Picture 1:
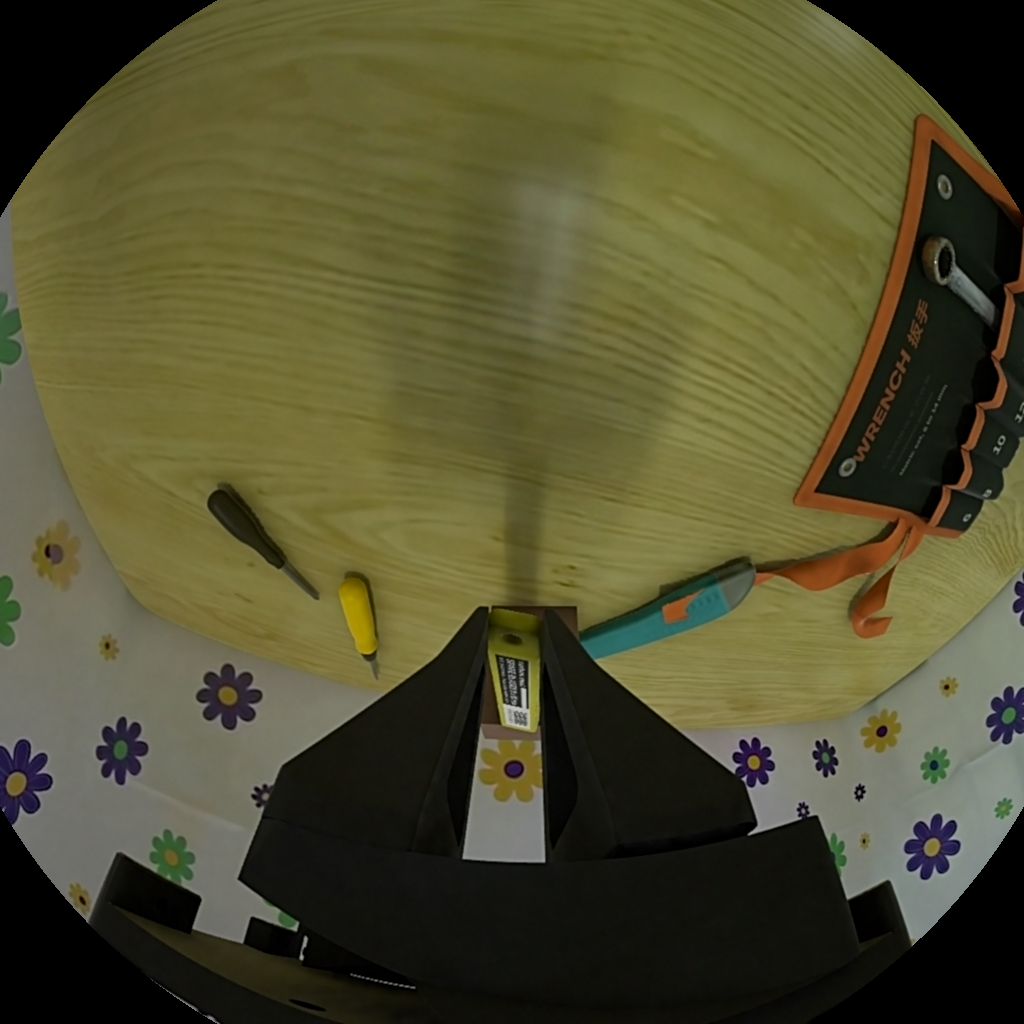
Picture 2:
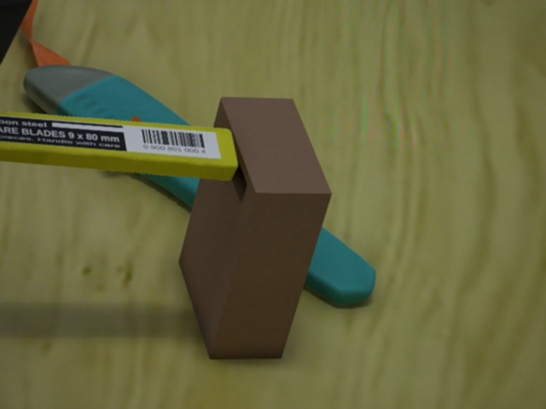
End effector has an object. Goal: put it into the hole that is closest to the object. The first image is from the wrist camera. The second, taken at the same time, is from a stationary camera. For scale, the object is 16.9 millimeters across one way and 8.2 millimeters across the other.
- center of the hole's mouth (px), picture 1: (515, 710)
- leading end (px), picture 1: (520, 722)
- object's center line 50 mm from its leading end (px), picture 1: (518, 687)
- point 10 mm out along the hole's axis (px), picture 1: (515, 703)
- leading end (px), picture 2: (231, 154)
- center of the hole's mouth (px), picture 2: (237, 177)
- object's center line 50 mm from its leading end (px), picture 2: (85, 142)
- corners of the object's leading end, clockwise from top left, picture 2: (231, 127), (239, 167), (232, 182), (224, 143)
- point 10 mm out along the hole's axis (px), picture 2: (209, 177)
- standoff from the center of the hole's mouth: 3.1 mm
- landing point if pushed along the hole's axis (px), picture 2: (240, 155)
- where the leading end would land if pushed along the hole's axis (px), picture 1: (520, 724)
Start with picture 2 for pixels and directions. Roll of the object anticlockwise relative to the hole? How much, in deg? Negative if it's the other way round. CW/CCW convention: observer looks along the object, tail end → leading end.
-11
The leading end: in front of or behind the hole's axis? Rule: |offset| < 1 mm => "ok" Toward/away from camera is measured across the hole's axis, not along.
in front
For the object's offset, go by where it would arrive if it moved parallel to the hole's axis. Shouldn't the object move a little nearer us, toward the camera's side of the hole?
No
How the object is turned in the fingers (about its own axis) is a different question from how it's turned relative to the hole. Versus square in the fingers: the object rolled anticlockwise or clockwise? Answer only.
clockwise
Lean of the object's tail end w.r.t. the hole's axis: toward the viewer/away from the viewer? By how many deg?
toward, 2 degrees
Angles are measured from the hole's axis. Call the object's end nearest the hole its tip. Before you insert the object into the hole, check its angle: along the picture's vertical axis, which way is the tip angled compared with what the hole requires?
Down
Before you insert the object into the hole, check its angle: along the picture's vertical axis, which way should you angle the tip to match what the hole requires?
Up
